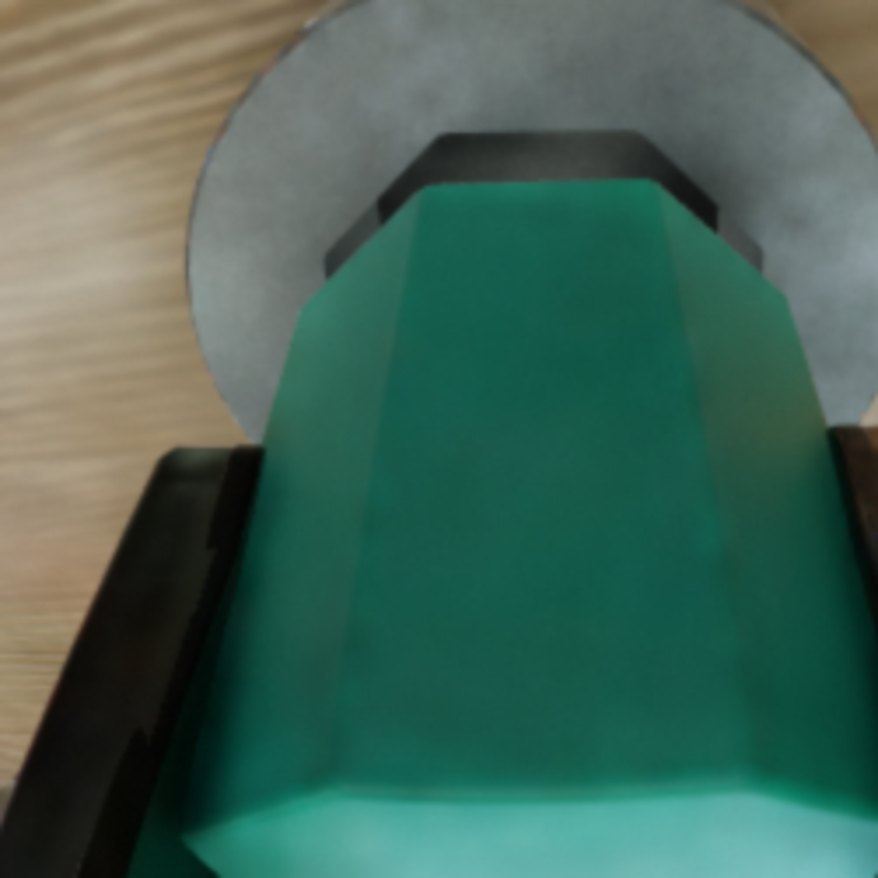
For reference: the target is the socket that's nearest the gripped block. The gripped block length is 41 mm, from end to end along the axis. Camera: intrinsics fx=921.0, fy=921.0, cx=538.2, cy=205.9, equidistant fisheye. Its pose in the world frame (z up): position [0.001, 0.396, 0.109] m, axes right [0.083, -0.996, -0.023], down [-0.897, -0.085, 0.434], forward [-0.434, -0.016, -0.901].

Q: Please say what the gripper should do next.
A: Tilt the gripped block's rear end 8.2 degrees toward the camera, pivoting on its leading end. Move the gripped block 2 mm away from the camera. Then slide it straight in.

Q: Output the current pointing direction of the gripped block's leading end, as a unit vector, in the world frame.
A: [0.14, 0.04, -0.99]

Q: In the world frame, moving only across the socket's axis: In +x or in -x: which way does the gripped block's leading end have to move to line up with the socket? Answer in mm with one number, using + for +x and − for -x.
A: -2

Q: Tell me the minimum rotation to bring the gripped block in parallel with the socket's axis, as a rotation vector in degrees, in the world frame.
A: [-2, 8, 0]

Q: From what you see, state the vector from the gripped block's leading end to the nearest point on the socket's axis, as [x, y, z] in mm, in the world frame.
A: [-1.6, 0.0, 0.0]

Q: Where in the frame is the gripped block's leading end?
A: (545, 374)

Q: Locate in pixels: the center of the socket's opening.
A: (544, 332)

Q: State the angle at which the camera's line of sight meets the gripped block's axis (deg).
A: 44.4 degrees

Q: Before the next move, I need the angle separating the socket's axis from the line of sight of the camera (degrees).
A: 33.6 degrees

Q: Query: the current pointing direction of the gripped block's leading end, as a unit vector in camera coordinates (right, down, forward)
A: [0.00, -0.56, 0.83]

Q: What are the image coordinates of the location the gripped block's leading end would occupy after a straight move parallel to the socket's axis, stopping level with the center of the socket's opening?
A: (546, 317)
